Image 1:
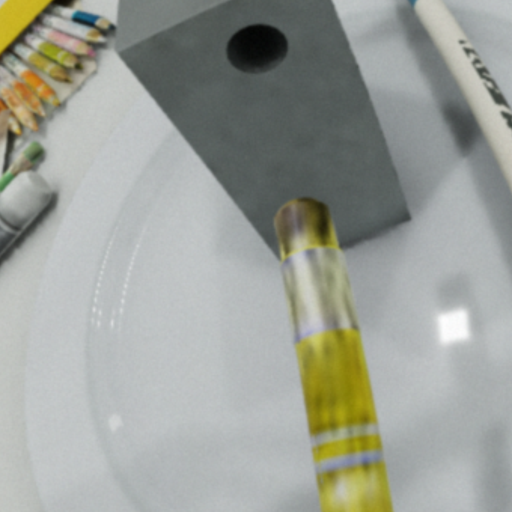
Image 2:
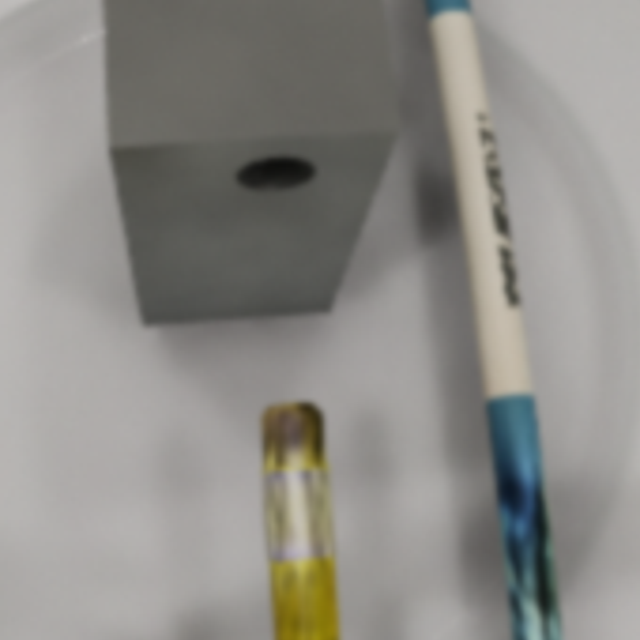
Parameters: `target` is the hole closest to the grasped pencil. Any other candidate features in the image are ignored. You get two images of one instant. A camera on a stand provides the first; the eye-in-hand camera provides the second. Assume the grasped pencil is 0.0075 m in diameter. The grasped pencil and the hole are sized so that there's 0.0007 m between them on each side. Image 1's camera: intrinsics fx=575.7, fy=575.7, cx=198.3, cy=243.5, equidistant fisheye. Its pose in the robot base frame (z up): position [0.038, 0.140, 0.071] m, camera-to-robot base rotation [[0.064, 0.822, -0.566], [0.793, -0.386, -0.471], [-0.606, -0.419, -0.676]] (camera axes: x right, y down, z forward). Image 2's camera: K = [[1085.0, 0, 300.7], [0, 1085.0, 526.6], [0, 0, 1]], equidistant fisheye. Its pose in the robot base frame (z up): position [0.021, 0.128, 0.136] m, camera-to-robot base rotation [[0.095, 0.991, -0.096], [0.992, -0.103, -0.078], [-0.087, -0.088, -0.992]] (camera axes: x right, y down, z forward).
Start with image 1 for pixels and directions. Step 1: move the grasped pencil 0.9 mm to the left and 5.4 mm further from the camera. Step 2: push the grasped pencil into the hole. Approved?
Not yet. That move goes the wrong way. Tilt the grasped pencil's tail end 7° nearer to the camera, pivoting on its leading end. Shift the grasped pencil 0.9 mm to the left and 5.4 mm nearer to the camera. Then guide it straight in.
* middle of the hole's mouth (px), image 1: [257, 49]
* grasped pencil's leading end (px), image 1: [300, 209]
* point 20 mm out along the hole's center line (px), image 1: [279, 149]
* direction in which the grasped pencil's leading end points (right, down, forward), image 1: [-0.10, -0.88, 0.47]
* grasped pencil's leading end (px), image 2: [291, 405]
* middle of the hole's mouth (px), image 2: [275, 174]
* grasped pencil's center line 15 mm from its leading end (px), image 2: [300, 541]
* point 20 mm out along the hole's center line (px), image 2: [292, 345]
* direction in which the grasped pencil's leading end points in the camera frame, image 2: [-0.07, -1.00, -0.02]
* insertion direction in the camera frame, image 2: [-0.10, -0.99, 0.10]
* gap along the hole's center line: 25.4 mm
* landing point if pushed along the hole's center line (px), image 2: [270, 193]
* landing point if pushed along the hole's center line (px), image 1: [270, 75]

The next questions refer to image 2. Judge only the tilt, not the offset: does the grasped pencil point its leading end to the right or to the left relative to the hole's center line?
right

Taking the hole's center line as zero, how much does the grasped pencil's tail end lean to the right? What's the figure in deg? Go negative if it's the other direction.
-2
